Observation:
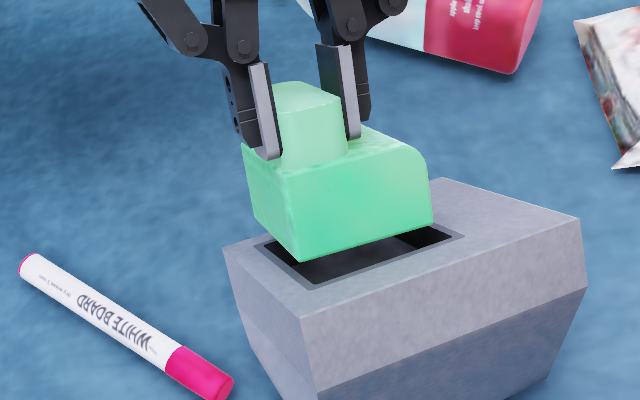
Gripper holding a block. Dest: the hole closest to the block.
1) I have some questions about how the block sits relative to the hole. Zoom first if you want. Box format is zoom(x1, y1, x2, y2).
zoom(180, 20, 560, 400)
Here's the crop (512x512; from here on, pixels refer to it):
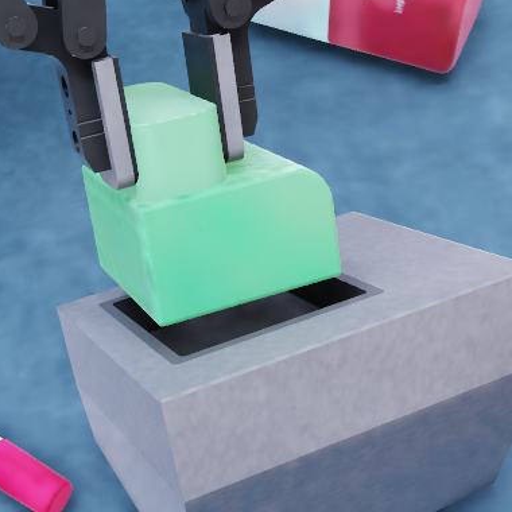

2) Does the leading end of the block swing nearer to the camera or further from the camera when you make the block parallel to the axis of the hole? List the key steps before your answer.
If it were straight, the block would be seen about 73° from end-on
It's seen about 69° from end-on
Its back end leans 73 - 69 = 4° nearer to the camera, so its leading end points further from the camera
So: Nearer

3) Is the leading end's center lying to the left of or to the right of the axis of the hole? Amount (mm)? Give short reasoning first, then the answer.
Leading end at (214, 271), hole at (232, 298)
Gap along the axis ≈ 9.5 mm
Pushed straight in, it lands at (220, 298)
Its miss has a component of 11.6 px to the left
Scale that way ≈ 3.08 px/mm
Offset = 11.6 / 3.08 = 3.8 mm
So: Left, 3.8 mm

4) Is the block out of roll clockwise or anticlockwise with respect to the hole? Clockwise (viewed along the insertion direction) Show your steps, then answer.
Across its leading end, its midline runs from (127, 296) to (297, 248)
Matched to the hole, that would run from (128, 297) to (296, 247)
So it's rolled about 2° clockwise
So: Clockwise

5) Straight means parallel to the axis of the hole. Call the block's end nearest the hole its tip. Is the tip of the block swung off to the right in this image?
No.

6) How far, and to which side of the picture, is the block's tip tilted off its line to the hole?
3° to the left

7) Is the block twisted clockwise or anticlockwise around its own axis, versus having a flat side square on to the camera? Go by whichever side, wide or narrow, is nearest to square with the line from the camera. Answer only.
Anticlockwise
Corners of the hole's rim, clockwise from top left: (110, 303), (272, 250), (369, 292), (181, 357)
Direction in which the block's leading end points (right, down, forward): [0.15, 0.93, 0.32]
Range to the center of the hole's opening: 35.3 cm
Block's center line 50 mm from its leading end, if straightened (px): (182, 121)
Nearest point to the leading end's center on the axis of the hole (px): (226, 270)
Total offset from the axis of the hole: 4.2 mm
